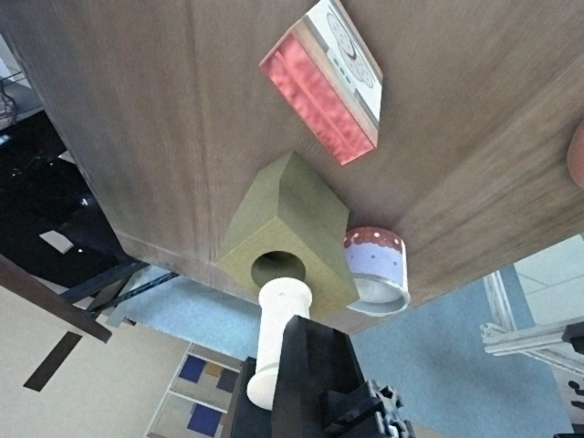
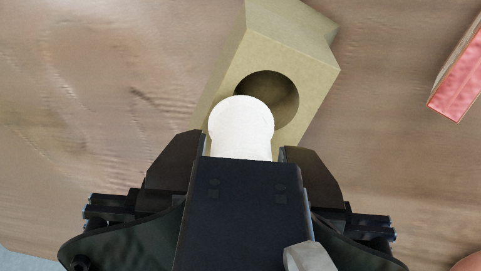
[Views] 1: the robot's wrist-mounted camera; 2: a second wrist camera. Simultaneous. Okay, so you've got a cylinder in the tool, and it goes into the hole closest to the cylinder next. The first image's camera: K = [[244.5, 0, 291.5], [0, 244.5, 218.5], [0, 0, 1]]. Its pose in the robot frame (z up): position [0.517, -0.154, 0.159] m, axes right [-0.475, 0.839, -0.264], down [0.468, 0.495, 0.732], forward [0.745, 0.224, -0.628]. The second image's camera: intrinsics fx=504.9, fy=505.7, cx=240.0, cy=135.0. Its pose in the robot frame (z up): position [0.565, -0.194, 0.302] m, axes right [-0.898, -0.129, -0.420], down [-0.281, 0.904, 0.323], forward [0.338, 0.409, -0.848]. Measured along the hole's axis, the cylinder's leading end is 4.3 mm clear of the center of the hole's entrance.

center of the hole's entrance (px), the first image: (278, 273)
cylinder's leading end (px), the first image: (285, 297)
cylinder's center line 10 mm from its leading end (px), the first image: (285, 311)
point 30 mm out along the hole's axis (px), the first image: (276, 317)
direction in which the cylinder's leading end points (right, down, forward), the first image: [-0.02, -0.49, 0.87]
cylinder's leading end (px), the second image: (241, 125)
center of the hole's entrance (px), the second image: (265, 102)
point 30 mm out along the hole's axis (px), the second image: (269, 132)
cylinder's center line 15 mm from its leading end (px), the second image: (241, 140)
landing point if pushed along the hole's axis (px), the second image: (241, 121)
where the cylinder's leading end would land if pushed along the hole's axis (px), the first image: (285, 291)
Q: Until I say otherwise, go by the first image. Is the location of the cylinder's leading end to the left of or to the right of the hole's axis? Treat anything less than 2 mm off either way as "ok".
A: right
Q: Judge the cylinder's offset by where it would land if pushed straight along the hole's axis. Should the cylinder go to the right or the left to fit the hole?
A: It should go to the left.
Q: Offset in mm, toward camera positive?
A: -14.1 mm
